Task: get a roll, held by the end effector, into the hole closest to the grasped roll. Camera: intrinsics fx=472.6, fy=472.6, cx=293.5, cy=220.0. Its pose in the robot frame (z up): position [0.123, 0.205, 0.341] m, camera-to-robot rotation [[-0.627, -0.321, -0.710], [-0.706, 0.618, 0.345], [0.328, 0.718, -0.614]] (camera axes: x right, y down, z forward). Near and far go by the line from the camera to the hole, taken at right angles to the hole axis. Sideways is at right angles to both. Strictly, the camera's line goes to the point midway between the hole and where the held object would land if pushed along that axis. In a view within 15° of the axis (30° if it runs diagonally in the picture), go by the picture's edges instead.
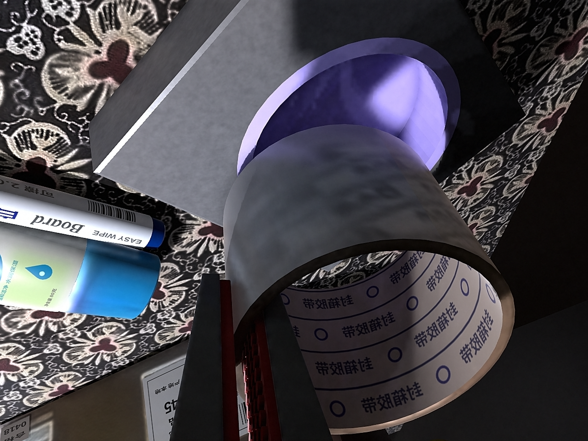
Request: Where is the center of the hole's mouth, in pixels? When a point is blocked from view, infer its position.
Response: (352, 151)
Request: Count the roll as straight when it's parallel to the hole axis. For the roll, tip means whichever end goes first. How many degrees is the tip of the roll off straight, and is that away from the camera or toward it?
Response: 16°, away from the camera
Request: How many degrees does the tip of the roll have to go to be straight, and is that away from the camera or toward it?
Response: 16°, toward the camera
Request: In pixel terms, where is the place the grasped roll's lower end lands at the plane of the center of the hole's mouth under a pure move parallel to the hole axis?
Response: (312, 186)
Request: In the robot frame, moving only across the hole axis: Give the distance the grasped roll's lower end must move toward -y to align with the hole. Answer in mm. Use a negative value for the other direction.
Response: 21.2
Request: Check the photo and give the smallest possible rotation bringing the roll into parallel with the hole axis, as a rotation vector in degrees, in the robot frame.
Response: [0, -17, 0]
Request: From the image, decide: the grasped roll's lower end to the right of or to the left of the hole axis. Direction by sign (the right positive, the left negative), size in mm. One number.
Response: -20.4
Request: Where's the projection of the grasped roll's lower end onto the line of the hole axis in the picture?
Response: (373, 183)
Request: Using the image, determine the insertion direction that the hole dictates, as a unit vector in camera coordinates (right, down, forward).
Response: [-0.33, -0.72, 0.61]
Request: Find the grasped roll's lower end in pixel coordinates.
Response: (329, 219)
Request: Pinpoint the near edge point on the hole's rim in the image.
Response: (315, 75)
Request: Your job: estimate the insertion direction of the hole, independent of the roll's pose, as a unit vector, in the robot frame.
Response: [0.00, 0.00, -1.00]
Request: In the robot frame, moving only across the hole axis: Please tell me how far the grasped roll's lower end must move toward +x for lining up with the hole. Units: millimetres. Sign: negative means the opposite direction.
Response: -0.2
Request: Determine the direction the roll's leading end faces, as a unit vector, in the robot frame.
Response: [-0.29, 0.00, -0.96]
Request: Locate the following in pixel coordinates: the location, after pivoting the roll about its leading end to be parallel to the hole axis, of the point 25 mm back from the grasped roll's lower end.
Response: (357, 272)
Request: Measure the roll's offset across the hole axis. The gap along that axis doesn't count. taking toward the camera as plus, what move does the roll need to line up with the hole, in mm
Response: +6.0 mm
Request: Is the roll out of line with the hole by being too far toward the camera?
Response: No
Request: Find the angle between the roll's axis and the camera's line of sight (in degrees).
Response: 39
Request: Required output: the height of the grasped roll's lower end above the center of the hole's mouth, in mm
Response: 18.5
